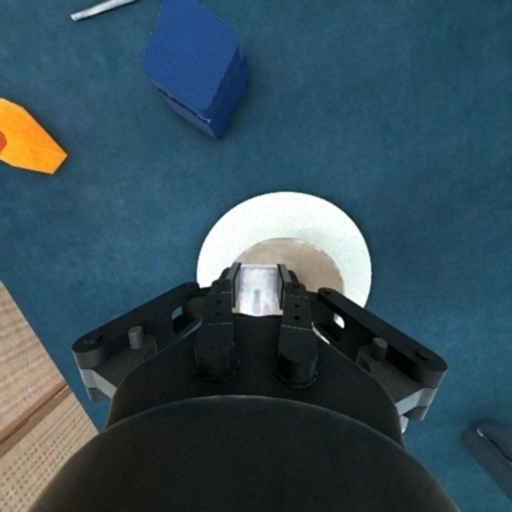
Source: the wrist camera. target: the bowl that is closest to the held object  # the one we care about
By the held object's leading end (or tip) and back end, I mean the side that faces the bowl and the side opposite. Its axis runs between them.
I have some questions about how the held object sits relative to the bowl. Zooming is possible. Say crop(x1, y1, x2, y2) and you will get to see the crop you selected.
crop(140, 110, 440, 410)
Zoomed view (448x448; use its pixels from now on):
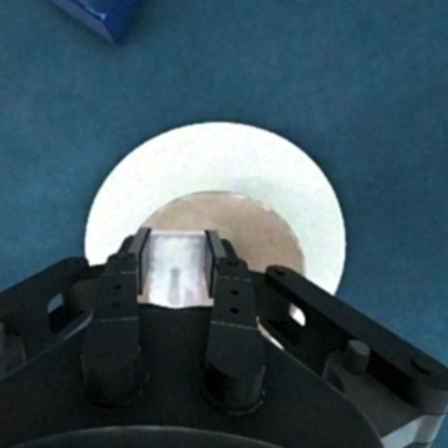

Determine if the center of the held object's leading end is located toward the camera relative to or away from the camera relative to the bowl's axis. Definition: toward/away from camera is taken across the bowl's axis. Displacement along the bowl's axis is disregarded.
toward

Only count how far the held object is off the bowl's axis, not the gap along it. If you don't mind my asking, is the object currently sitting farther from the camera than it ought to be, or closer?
closer

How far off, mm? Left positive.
23 mm

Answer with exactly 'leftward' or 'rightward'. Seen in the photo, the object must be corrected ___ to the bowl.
rightward

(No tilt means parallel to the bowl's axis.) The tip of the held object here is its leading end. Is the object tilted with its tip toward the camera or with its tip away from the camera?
It's tilted 4.6° with its tip away from the camera.

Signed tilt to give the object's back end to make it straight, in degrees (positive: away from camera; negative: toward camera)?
+4.6°

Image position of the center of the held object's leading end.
[176, 276]

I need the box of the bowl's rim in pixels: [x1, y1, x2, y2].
[126, 195, 302, 356]

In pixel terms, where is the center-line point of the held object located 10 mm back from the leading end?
[175, 282]

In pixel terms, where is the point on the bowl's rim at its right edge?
[303, 276]

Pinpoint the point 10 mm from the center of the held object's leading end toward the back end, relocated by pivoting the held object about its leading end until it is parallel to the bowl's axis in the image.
[175, 283]

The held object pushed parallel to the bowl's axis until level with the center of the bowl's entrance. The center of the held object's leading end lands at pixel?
[176, 268]

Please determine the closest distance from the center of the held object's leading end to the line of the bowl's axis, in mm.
26
